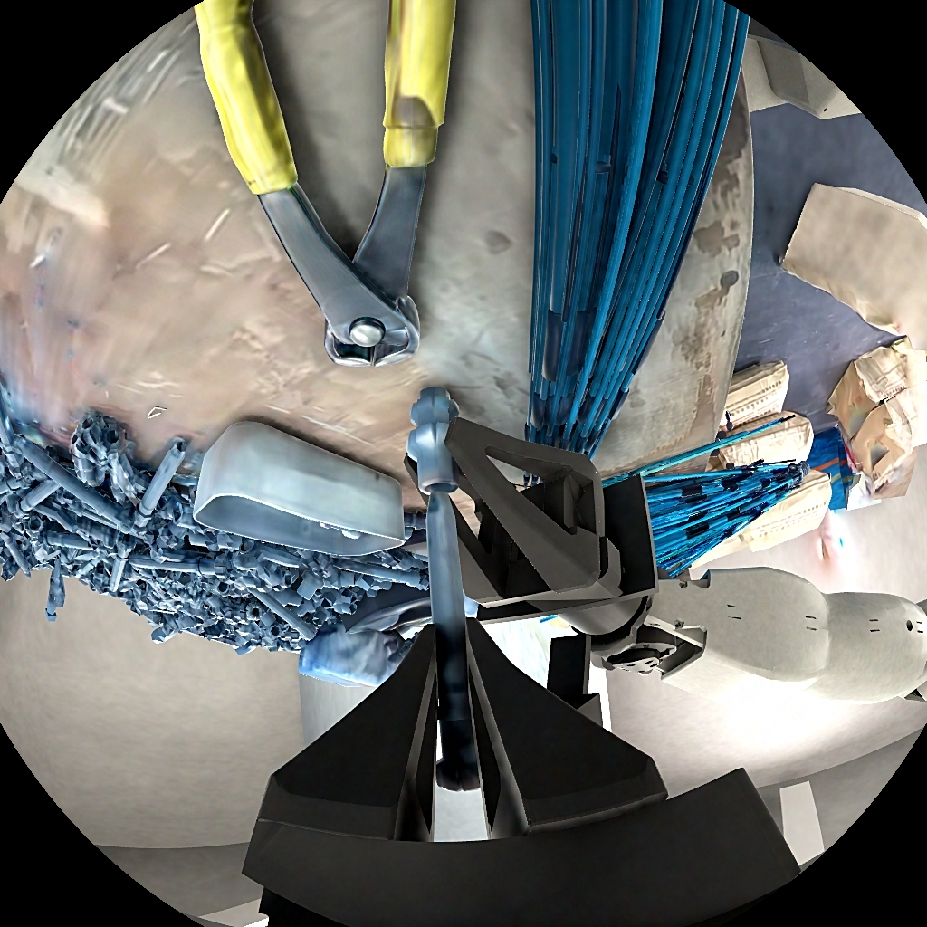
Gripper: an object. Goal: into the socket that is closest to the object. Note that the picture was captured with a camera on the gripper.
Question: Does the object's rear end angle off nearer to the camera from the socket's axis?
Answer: yes
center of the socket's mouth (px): (439, 488)
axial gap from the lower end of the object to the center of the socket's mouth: 3.5 mm
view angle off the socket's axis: 67.7°
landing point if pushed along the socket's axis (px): (438, 486)

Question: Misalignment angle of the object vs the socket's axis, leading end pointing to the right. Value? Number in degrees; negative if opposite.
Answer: 0.1

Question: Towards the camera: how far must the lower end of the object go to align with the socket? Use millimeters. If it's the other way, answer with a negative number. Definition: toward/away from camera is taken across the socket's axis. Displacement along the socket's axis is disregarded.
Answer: -2.1
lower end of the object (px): (438, 495)
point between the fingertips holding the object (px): (450, 635)
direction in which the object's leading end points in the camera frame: [-0.10, -0.86, 0.50]
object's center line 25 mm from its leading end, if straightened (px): (444, 563)
